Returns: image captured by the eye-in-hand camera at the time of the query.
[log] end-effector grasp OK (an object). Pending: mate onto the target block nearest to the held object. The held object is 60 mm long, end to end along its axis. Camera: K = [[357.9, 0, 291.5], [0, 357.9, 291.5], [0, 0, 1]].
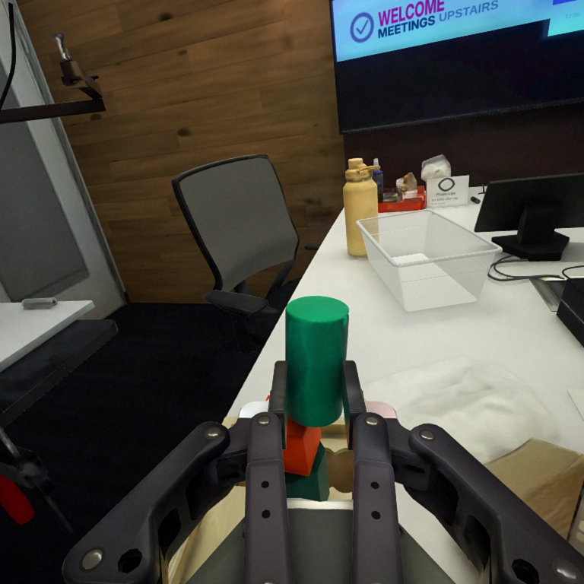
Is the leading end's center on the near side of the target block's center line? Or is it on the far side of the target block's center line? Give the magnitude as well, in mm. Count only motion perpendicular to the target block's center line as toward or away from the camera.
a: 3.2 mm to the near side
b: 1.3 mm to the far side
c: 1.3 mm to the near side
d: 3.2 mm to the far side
a
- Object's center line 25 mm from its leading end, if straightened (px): [308, 370]
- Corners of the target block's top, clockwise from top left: [267, 393], [316, 398], [303, 438], [248, 430]
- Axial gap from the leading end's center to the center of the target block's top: 3.5 mm
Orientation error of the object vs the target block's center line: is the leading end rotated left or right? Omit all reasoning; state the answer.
Left
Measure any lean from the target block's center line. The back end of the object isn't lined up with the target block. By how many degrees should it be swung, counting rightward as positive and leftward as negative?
-9°
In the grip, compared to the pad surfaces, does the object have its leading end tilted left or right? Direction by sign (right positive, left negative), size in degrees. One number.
-2
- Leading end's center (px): [313, 407]
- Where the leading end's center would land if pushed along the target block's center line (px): [314, 412]
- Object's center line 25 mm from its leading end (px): [315, 369]
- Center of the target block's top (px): [283, 414]
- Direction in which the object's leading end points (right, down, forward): [0.00, 0.92, 0.38]
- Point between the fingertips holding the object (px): [315, 376]
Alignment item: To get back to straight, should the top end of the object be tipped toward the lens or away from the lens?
The top end should be tipped 2° toward the lens.
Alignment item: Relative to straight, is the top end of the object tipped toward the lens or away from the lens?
The top end is tipped 2° away from the lens.
